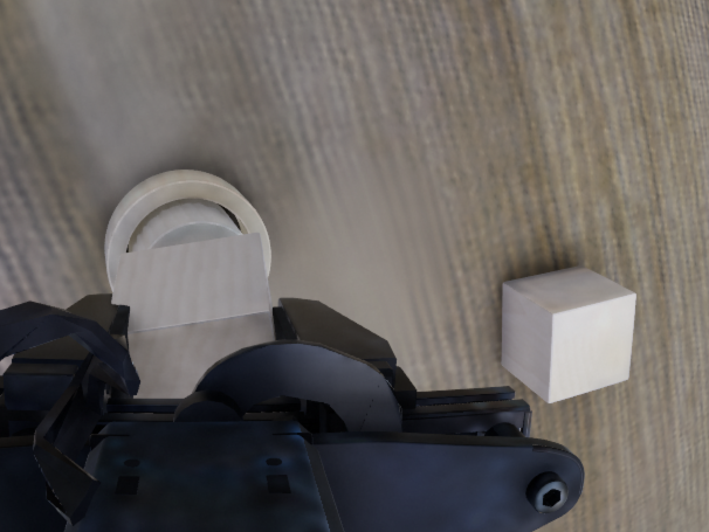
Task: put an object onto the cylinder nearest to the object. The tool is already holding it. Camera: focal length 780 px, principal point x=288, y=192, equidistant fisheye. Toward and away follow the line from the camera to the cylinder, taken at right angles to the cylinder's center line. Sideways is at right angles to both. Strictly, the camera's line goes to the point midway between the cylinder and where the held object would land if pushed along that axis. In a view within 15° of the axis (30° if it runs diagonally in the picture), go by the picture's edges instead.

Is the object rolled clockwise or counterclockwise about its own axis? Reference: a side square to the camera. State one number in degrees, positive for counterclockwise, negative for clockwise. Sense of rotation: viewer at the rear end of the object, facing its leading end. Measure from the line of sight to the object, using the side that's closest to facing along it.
+11
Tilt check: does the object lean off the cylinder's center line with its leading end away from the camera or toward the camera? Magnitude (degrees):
toward, 8 deg
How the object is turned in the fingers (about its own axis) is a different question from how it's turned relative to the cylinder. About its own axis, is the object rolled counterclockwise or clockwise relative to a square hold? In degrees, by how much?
counterclockwise, 10 deg
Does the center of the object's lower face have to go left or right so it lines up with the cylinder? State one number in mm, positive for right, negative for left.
+1
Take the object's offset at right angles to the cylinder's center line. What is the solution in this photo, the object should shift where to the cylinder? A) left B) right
B
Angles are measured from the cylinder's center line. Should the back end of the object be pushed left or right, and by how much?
Right, 13°
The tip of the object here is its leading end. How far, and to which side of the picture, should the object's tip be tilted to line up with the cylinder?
13° to the left
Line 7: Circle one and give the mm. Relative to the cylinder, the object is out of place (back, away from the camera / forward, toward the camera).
Forward, toward the camera, 1 mm
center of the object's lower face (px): x=202, y=301
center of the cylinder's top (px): x=200, y=282
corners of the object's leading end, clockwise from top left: x=119, y=253, x=259, y=230, x=279, y=345, x=150, y=364
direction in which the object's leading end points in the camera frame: [-0.10, -0.42, 0.90]
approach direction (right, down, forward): [-0.26, -0.21, 0.94]
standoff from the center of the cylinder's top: 13 mm
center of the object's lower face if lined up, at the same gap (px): x=209, y=302
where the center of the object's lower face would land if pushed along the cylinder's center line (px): x=193, y=282
